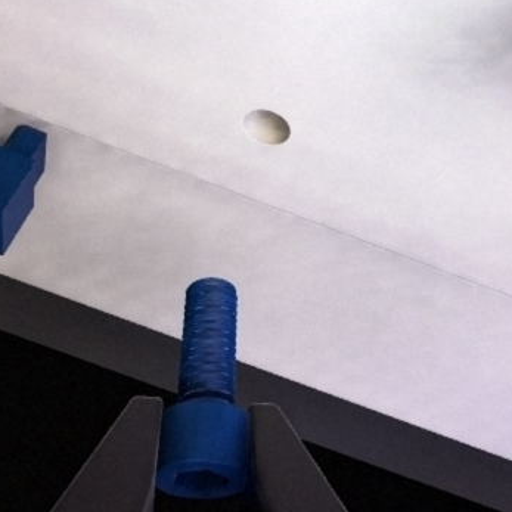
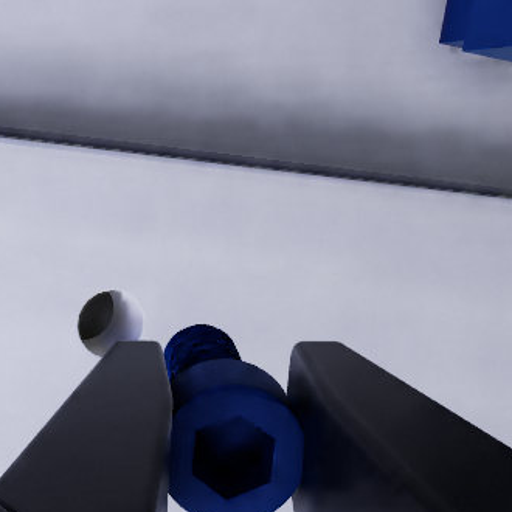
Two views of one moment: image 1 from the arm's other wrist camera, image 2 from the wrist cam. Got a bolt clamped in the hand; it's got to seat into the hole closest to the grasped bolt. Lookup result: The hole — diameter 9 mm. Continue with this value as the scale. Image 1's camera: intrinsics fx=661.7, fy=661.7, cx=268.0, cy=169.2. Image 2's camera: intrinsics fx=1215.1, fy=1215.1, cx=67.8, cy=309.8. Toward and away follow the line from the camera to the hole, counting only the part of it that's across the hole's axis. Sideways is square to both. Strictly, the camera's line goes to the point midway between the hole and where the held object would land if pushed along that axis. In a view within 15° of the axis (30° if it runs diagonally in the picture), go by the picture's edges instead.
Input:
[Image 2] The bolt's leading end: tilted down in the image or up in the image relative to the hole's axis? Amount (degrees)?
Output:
12 degrees up

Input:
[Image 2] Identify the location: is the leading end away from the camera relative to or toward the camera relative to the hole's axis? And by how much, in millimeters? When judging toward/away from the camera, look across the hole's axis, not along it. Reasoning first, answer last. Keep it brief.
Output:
Image 2: leading end at (199, 359), hole at (111, 324)
Image 1: leading end at (211, 292), hole at (266, 128)
Let g be the gap along the axis, d the offset away from image 2's camera, and s the offset downward in image 2
s ≈ -1.2 mm
In image 2 it looks 10.0 mm out along the axis: 0.32 g + 0.95 d + 0.01 s = 10.0
In image 1 it looks 27.1 mm out along the axis: 0.73 g - 0.27 d - 0.63 s = 27.1
Solving: g = 35.6 mm, d = -1.4 mm
Final answer: 1.4 mm toward

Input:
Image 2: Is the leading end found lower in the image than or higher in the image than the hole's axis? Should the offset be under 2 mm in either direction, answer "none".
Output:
none

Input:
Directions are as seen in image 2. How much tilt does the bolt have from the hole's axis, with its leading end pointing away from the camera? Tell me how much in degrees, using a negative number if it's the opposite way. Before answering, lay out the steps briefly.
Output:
Leading end at (199, 359)
20 mm back along its center line: (221, 423)
If it were straight, that would be at (277, 399)
The difference has a component of 34.4 px toward the camera
At about 10.08 px/mm, that's 34.4 / 10.08 = 3.4 mm
Its rear end leans asin(3.4 / 20) = 10° that way, so its leading end points away from the camera
Final answer: 10
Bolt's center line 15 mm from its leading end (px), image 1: (207, 382)
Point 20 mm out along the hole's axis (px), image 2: (158, 350)
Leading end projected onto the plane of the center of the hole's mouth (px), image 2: (106, 311)
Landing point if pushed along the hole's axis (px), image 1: (268, 135)

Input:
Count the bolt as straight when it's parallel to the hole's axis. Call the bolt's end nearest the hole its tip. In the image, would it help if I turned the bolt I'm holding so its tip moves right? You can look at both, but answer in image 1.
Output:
Yes

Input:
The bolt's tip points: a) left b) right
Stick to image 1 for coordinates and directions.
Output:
a

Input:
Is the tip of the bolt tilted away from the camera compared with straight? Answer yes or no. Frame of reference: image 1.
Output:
yes

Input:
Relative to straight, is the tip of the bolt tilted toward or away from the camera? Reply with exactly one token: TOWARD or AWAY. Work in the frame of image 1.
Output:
AWAY
